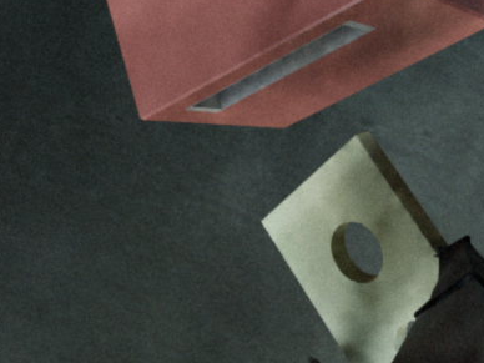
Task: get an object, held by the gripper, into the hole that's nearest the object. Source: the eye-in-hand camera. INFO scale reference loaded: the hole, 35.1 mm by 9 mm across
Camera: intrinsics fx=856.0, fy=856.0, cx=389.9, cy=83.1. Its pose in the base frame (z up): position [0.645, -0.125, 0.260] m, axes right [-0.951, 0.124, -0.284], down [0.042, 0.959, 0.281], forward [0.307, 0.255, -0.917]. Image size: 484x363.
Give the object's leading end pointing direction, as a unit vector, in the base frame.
[0.56, -0.78, -0.27]
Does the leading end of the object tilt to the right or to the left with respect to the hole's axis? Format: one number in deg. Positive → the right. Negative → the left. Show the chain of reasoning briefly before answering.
Leading end at [312, 177]
20 mm back along its center line: [373, 271]
If it were straight, that would be at [347, 284]
The difference has a component of 28.7 px to the right
At about 5.76 px/mm, that's 28.7 / 5.76 = 5.0 mm
Its rear end leans asin(5.0 / 20) = 14° that way, so its leading end points to the left
Answer: -14
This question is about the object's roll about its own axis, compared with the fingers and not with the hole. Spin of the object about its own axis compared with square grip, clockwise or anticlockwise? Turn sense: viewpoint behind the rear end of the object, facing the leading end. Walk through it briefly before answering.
Across its leading end, its midline runs from [267, 218] to [362, 131]
Square in the fingers, that would run from [256, 222] to [372, 128]
So it's rolled about 13° anticlockwise
Answer: Anticlockwise
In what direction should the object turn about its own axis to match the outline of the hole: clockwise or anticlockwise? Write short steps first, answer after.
Across its leading end, its midline runs from [267, 218] to [362, 131]
Matched to the hole, that would run from [255, 222] to [372, 128]
So it's rolled about 14° anticlockwise
Answer: Clockwise
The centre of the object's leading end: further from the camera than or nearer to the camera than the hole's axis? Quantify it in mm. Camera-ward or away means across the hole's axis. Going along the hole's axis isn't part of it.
2.3 mm further
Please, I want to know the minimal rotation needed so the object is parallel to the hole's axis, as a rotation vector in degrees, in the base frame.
[4, 7, -12]
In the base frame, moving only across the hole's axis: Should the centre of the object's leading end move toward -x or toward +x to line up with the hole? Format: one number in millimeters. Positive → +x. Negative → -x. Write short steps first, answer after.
Move to the right ≈ 0.3 mm, along [-0.87, -0.15, -0.46]
Move further from the camera ≈ -2.3 mm, along [0.34, 0.51, -0.80]
x: 0.3 × -0.87 + -2.3 × 0.34 = -1.0 mm
Answer: -1.0
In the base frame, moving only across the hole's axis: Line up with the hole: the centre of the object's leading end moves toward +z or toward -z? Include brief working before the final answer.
Move to the right ≈ 0.3 mm, along [-0.87, -0.15, -0.46]
Move further from the camera ≈ -2.3 mm, along [0.34, 0.51, -0.80]
z: 0.3 × -0.46 + -2.3 × -0.8 = 1.7 mm
Answer: +z
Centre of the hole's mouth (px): [278, 69]
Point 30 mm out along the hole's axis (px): [329, 225]
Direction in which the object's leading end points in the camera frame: [-0.56, -0.80, 0.22]
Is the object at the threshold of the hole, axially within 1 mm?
No
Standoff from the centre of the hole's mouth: 20.5 mm
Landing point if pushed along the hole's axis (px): [278, 73]
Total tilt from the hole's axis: 14°
